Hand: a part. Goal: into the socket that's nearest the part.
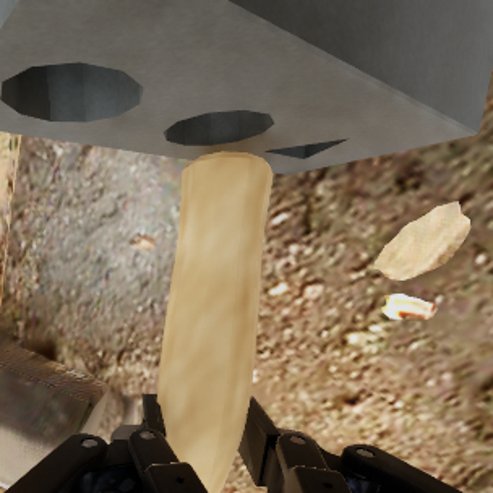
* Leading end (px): x=227, y=166
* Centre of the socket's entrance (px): x=217, y=130
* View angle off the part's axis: 71°
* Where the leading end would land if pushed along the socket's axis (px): x=228, y=143
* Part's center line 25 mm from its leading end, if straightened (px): x=224, y=238
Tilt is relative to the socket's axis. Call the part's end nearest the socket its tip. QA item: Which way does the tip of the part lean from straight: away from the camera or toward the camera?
The tip leans 8° away from the camera.
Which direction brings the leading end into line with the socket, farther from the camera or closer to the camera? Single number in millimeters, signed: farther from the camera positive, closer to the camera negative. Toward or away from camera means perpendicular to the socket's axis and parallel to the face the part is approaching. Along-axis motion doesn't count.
-16.9
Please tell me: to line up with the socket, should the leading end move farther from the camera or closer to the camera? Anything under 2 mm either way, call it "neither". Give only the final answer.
Closer
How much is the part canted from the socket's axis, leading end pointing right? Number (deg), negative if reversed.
+5
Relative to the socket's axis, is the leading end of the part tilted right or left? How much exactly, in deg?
5° right
